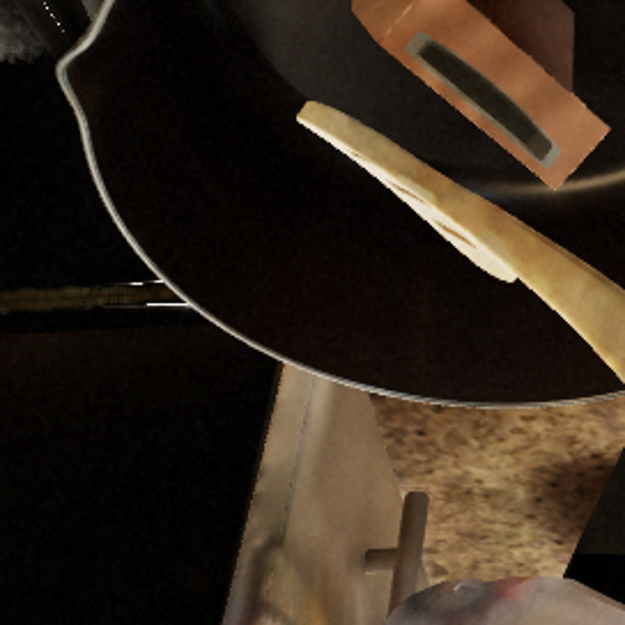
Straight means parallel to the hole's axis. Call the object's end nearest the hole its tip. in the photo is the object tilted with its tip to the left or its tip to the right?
right
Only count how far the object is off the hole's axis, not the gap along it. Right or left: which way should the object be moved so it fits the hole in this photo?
right
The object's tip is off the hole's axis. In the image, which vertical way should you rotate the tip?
Up
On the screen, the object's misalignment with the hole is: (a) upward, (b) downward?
(b) downward
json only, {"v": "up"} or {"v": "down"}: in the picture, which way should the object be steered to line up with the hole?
{"v": "up"}
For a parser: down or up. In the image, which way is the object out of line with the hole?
down
